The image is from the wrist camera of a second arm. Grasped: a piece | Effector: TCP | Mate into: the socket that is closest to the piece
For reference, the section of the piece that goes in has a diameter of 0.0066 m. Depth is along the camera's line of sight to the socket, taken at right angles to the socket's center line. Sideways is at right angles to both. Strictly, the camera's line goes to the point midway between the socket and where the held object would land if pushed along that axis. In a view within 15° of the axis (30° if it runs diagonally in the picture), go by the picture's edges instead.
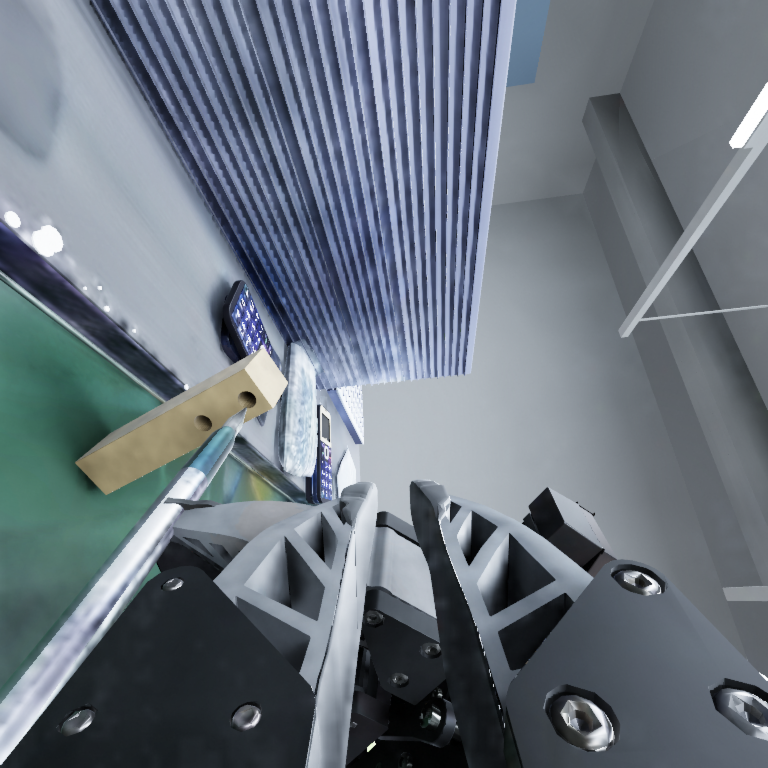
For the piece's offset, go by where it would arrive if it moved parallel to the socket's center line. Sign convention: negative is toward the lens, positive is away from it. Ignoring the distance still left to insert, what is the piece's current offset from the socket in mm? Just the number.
2.7
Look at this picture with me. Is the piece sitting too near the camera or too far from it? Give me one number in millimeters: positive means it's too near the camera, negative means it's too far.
-2.7 mm
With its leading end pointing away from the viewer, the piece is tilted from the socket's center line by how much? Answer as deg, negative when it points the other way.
-1
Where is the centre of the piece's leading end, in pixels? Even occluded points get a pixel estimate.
(246, 408)
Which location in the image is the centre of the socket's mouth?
(247, 399)
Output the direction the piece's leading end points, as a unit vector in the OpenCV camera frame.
[0.05, -0.40, 0.92]
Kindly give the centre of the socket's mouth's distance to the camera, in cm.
20.8 cm
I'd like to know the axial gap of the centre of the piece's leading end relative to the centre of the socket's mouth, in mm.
2.0 mm
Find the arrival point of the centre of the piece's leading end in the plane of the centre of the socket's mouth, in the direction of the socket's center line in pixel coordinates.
(247, 406)
